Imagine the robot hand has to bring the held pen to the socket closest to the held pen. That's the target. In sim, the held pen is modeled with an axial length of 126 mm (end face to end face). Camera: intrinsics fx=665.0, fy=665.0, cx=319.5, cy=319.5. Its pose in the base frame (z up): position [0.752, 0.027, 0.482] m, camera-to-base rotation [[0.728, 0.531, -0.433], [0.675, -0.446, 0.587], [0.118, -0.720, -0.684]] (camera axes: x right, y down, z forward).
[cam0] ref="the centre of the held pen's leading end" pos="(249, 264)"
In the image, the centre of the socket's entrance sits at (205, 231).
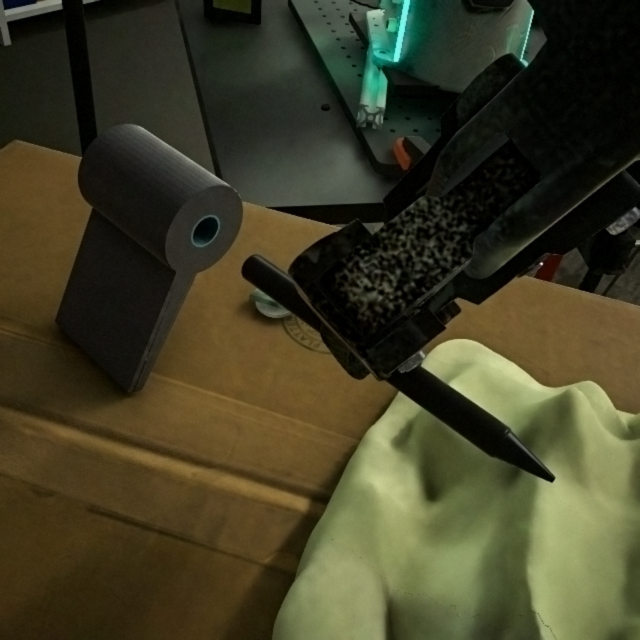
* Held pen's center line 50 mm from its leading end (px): (352, 337)
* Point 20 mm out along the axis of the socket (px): (240, 256)
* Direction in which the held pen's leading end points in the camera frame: [-0.73, -0.52, 0.44]
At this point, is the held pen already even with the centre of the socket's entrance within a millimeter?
No
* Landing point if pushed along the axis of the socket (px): (199, 228)
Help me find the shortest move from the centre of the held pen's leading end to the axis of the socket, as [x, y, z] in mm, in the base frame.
[0.0, 3.3, -2.9]
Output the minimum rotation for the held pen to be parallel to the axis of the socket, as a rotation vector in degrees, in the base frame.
[0, 1, 0]
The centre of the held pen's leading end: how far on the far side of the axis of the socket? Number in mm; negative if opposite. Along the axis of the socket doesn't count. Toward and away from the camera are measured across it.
-4.4
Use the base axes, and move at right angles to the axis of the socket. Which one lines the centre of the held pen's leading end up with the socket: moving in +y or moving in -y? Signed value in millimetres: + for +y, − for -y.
3.3
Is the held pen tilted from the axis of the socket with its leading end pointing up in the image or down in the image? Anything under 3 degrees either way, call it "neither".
neither
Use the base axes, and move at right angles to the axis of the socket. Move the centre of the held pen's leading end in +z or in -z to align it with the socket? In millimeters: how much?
-z, 2.9 mm
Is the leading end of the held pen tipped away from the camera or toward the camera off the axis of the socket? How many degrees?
Away, 1 degree
